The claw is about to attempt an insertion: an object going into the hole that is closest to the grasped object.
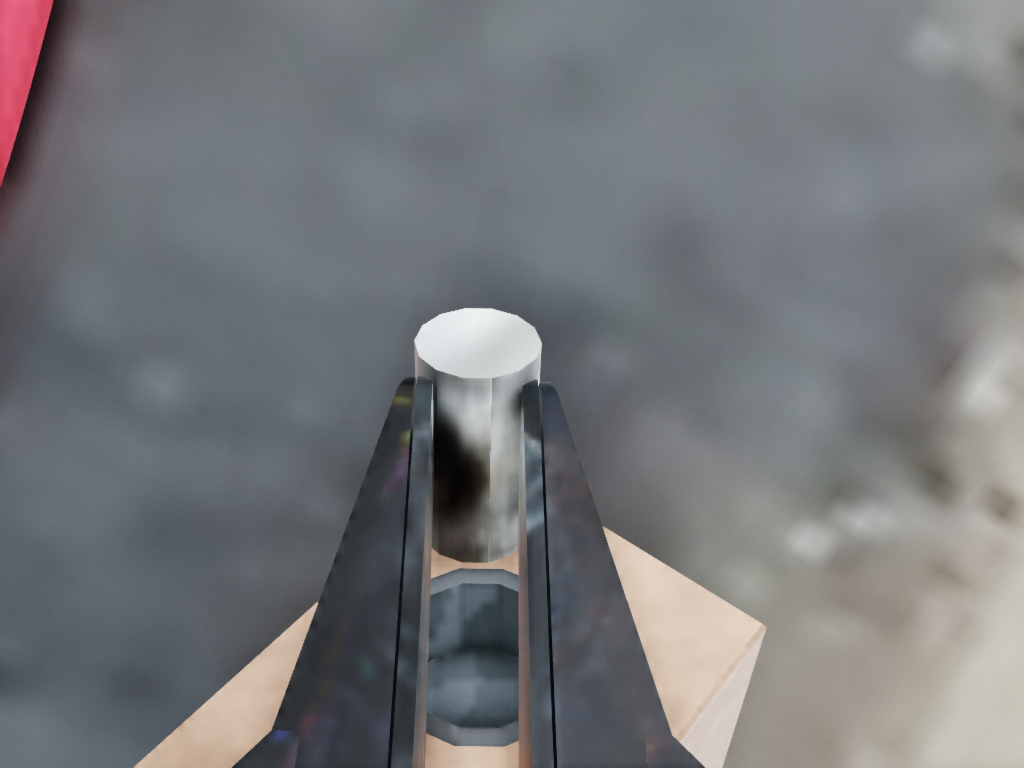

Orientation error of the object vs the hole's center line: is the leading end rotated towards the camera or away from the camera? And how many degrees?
Towards, 9°

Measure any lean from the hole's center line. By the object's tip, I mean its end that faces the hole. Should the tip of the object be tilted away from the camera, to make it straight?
Yes

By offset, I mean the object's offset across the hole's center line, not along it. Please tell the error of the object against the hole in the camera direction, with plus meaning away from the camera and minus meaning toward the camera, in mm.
+2.6 mm

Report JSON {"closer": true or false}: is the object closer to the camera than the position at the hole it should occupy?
{"closer": false}
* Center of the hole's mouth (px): [480, 652]
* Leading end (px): [475, 523]
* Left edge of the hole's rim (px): [394, 651]
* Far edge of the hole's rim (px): [481, 582]
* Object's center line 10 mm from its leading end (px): [477, 425]
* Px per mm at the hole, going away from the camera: 9.8
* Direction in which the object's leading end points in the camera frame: [-0.03, 0.81, 0.59]

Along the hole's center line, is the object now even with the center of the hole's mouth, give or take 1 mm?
No
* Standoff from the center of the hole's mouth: 14.6 mm
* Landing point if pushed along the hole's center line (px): [474, 627]
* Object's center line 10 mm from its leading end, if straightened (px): [476, 439]
